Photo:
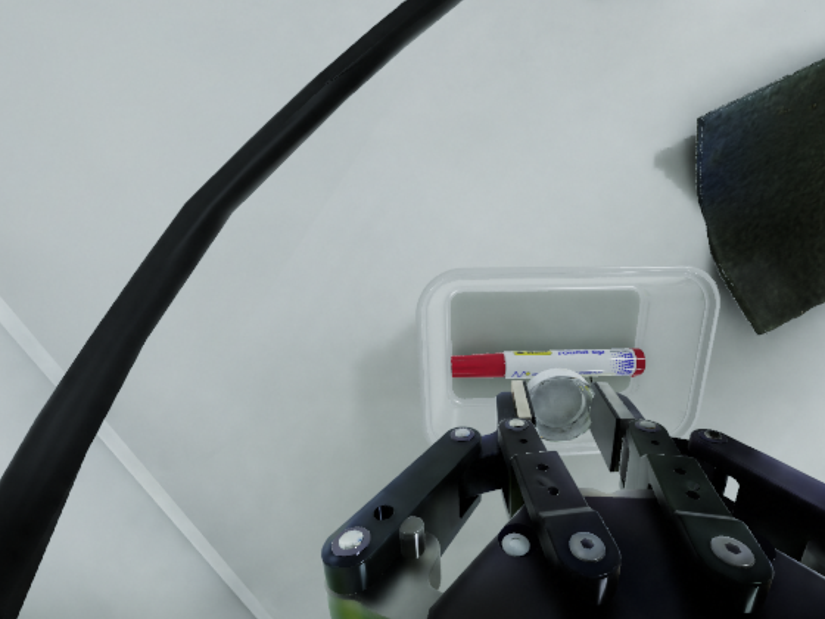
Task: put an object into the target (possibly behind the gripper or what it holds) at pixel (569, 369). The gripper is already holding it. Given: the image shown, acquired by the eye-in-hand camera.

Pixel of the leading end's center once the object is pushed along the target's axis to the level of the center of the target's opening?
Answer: (532,368)
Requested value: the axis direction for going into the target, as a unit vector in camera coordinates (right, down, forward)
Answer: [-0.09, -0.29, 0.95]
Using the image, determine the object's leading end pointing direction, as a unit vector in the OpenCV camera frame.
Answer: [0.03, -0.33, 0.94]
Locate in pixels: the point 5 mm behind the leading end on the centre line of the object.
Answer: (558,405)
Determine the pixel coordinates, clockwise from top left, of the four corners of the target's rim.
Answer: (419,275), (722,271), (690,445), (429,459)
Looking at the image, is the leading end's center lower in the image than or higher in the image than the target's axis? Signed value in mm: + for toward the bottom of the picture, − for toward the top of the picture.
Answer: -1.3
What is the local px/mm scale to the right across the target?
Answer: 1.7
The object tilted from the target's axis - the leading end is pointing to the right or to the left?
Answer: Right
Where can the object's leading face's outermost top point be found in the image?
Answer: (558,367)
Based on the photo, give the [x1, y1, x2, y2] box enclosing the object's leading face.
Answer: [521, 367, 591, 430]
